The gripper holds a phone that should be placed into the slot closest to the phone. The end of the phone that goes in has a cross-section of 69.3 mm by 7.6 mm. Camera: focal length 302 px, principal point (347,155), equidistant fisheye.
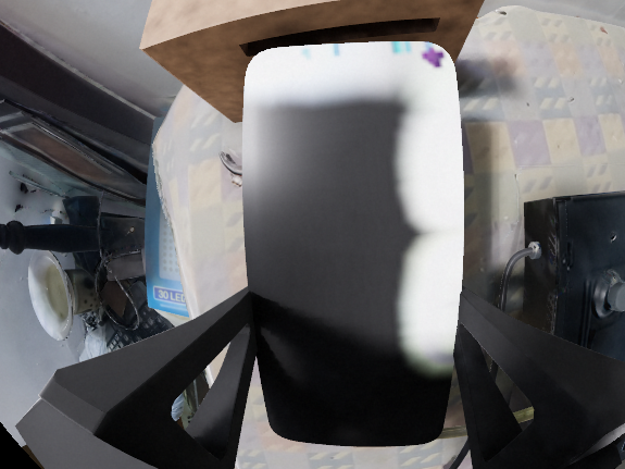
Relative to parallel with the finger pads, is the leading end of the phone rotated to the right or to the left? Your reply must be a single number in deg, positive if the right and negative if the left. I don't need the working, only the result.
-1
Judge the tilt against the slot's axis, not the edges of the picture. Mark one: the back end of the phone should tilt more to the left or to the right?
right
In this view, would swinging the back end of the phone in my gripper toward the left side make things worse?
Yes
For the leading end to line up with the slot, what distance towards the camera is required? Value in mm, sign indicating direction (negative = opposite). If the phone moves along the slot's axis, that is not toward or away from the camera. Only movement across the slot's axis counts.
-0.4
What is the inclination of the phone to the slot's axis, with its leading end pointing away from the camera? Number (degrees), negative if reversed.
-9
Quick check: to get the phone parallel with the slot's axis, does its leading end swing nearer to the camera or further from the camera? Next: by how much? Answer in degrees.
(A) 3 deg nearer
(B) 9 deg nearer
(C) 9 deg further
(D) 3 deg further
C
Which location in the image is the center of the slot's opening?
(339,33)
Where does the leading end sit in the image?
(348,46)
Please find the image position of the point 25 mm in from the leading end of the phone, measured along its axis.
(350,119)
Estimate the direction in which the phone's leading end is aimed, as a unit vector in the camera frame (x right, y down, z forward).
[-0.02, -1.00, 0.06]
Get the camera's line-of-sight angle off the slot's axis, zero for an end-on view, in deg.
54 deg
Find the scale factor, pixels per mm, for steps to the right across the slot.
2.9
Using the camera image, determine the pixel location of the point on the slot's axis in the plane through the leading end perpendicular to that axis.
(340,47)
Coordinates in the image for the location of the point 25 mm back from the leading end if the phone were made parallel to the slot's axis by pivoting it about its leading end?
(357,115)
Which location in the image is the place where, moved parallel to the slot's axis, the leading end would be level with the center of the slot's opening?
(346,32)
